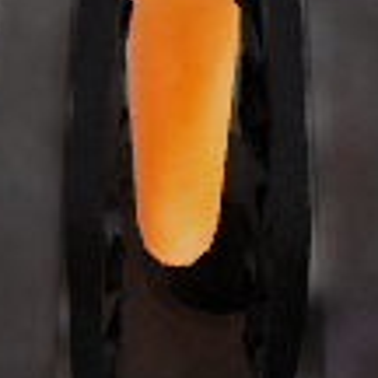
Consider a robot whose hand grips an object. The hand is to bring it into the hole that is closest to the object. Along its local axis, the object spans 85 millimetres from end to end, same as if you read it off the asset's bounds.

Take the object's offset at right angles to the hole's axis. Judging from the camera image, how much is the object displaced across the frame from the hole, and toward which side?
4 mm toward the left
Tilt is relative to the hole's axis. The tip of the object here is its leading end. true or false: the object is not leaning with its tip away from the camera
true
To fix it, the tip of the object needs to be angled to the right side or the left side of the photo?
It needs to be angled to the right side.
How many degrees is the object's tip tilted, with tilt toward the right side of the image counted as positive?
-4°
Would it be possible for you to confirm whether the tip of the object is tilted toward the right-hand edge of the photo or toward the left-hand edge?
It is tilted toward the left-hand edge.
